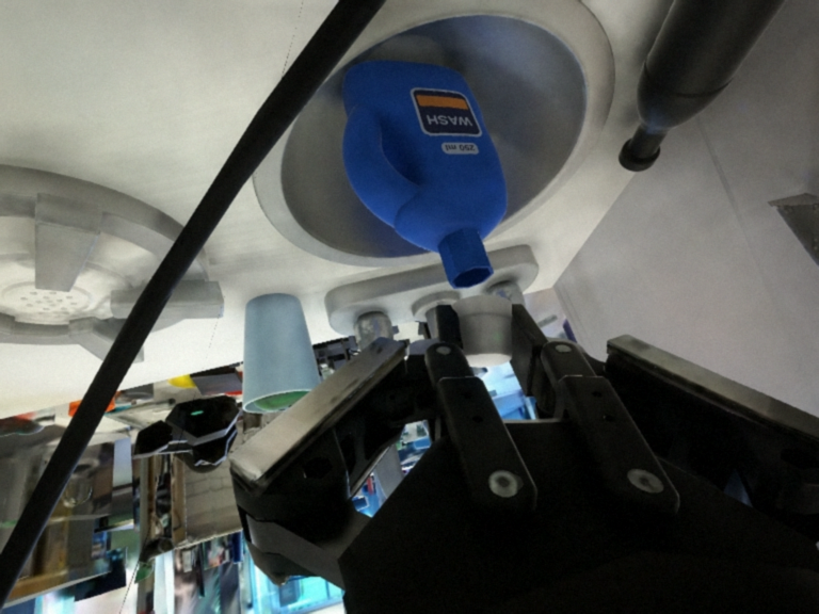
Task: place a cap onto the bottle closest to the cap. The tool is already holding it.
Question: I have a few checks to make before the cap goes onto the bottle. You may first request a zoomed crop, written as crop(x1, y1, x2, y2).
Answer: crop(380, 220, 520, 360)
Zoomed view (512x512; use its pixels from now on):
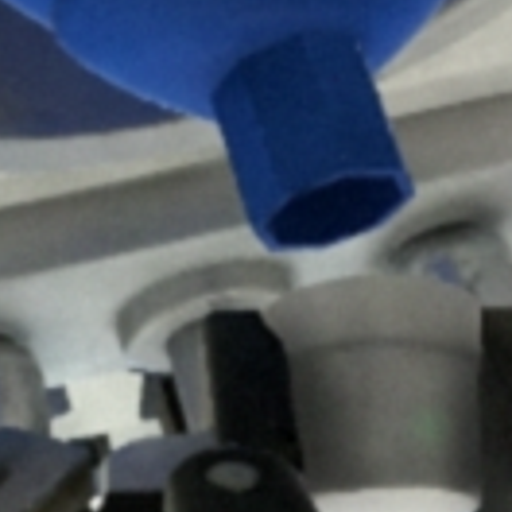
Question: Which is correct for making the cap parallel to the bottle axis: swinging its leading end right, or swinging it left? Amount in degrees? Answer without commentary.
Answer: Left, 14 deg
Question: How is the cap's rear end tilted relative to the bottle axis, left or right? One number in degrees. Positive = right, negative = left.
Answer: -14
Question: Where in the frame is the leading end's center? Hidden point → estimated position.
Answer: (366,319)
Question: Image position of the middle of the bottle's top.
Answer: (334,212)
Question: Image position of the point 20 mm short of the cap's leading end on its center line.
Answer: (379,488)
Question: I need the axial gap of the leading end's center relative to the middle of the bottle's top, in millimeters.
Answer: 14 mm
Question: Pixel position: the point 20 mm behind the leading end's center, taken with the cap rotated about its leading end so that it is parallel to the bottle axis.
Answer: (423,482)
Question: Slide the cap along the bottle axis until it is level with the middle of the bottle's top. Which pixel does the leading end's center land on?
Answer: (329,212)
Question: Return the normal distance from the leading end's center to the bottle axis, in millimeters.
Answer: 1 mm
